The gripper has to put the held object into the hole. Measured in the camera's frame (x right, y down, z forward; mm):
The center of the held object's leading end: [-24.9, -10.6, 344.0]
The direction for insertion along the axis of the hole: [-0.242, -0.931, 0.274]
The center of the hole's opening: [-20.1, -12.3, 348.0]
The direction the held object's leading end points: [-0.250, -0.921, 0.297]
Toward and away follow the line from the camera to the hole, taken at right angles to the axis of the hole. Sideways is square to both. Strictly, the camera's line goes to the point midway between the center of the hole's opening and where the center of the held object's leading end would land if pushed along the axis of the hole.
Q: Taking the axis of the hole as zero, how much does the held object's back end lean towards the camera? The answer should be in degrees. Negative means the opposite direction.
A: 1
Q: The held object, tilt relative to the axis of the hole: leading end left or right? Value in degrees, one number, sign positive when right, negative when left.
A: 0
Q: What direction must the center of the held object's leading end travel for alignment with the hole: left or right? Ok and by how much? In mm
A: 5 mm right
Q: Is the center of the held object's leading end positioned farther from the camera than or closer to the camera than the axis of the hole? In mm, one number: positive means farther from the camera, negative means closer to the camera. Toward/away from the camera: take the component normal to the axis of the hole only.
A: -3
